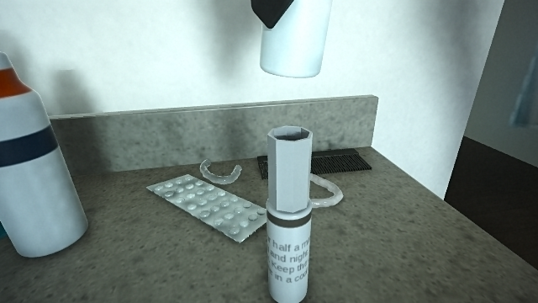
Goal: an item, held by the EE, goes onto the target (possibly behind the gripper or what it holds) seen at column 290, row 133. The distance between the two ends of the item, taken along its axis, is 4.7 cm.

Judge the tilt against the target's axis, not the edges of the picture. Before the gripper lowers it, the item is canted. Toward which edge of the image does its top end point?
Right

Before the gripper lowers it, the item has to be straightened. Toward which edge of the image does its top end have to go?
Left

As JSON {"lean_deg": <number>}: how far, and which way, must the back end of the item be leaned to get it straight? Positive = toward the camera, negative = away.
{"lean_deg": -3}

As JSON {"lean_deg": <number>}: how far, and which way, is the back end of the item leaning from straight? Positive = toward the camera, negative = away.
{"lean_deg": 3}

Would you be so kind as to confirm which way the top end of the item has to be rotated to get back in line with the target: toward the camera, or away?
Away
